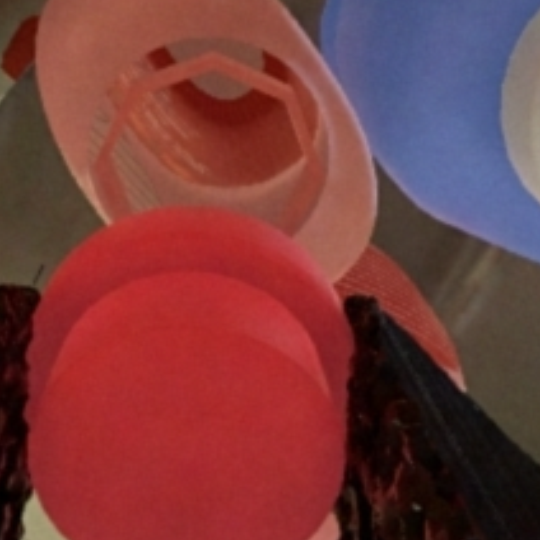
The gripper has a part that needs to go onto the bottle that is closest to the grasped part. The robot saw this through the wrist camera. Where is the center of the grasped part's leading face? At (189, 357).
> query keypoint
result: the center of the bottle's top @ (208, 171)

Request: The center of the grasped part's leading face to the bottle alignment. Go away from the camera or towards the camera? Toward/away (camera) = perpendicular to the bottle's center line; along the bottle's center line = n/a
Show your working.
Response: Leading end at (189, 357), bottle at (208, 171)
Gap along the axis ≈ 21.9 mm
Pushed straight on, it lands at (192, 287)
Its miss has a component of 116.2 px away from the camera
Scale that way ≈ 6.96 px/mm
Offset = 116.2 / 6.96 = 16.7 mm
=> Towards
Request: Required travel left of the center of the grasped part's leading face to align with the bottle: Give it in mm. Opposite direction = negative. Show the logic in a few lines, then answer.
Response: Leading end at (189, 357), bottle at (208, 171)
Gap along the axis ≈ 21.9 mm
Pushed straight on, it lands at (192, 287)
Its miss has a component of 13.8 px left
Scale that way ≈ 7.44 px/mm
Offset = 13.8 / 7.44 = 1.9 mm
=> -1.9
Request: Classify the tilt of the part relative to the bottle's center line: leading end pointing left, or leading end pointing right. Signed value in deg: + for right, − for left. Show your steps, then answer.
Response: Leading end at (189, 357)
20 mm back along its center line: (187, 436)
If it were straight, that would be at (186, 447)
The difference has a component of 0.7 px right
At about 10.76 px/mm, that's 0.7 / 10.76 = 0.1 mm
Its tail end leans asin(0.1 / 20) = 0° that way
=> 0
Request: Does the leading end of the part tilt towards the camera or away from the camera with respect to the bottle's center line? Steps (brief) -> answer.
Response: If it were straight, the part would be seen about 26° from end-on
It's seen about 23° from end-on
Its tail end leans 26 - 23 = 3° towards the camera, so its leading end points away from the camera
=> Away
